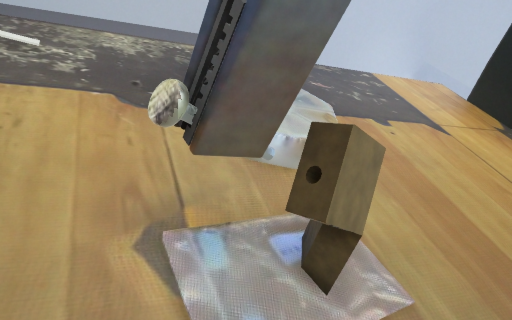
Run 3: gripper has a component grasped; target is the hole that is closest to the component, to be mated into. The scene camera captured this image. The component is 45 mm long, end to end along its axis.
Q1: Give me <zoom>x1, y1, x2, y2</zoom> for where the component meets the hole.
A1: <zoom>230, 100, 340, 210</zoom>
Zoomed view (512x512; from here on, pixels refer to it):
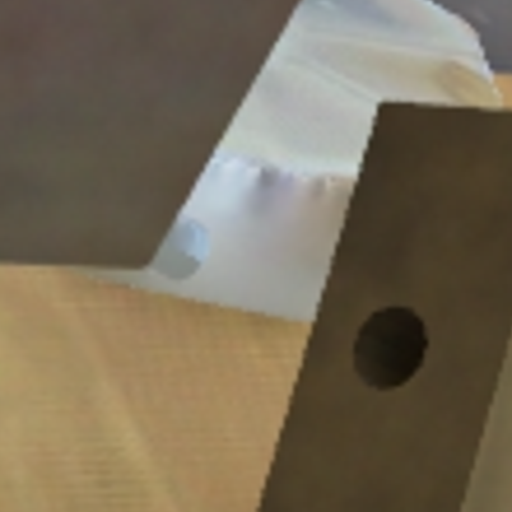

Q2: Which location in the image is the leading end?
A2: (185, 251)

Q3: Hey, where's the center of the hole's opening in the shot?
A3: (389, 347)

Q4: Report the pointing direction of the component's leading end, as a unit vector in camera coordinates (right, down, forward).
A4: [0.61, 0.28, 0.74]

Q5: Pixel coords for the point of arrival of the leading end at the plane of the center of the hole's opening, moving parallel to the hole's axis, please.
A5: (388, 350)

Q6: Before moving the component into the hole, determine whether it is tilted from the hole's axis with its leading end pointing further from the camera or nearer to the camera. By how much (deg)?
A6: Can't tell exactly from this view: probably between 22.0° nearer and 10.0° further. I'd look again from closer, or from another side.
